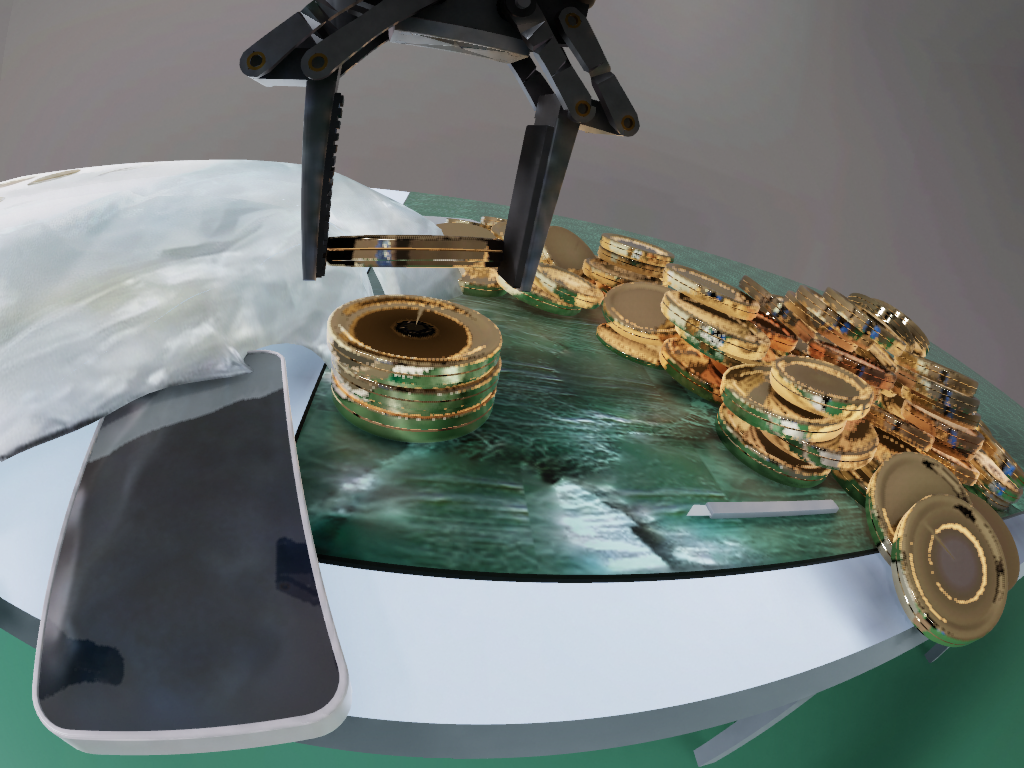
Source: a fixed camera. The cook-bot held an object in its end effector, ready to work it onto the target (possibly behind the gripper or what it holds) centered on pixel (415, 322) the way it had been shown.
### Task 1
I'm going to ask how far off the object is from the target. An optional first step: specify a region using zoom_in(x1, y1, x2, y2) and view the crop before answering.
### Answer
zoom_in(280, 110, 610, 440)
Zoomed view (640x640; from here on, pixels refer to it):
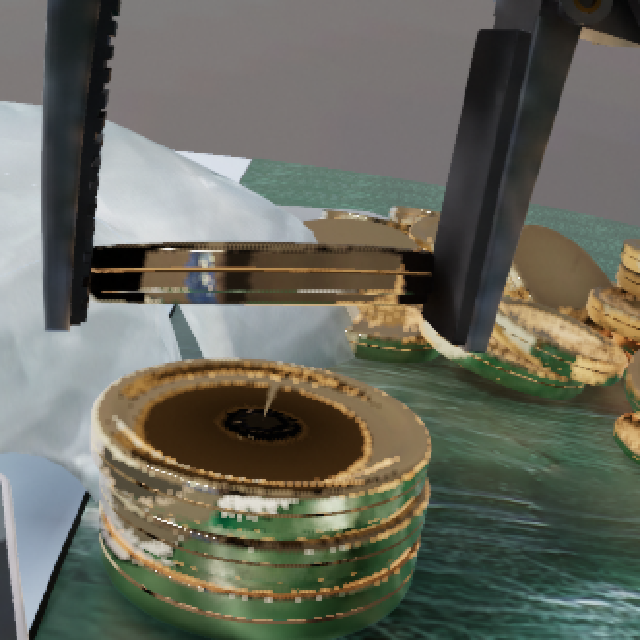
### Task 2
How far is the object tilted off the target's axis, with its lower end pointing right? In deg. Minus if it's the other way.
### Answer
6
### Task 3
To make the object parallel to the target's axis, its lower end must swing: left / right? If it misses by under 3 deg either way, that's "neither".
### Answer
Left
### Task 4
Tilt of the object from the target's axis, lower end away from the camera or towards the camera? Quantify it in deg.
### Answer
13 deg towards
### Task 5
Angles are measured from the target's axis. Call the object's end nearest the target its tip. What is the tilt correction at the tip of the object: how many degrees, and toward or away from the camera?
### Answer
13° away from the camera
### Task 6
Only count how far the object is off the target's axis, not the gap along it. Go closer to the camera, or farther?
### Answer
Closer.
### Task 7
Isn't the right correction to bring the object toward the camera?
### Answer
Yes
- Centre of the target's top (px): (263, 412)
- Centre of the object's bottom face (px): (257, 298)
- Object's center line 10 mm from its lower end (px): (259, 251)
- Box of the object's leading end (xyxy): [90, 293, 427, 306]
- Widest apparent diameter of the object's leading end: 337 px
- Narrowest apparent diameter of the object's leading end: 13 px
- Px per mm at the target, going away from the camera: 1.7
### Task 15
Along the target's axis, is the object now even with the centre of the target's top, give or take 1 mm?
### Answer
No
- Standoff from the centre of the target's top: 0.023 m
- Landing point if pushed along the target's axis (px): (246, 399)
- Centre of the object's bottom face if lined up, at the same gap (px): (276, 307)
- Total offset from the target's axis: 0.007 m
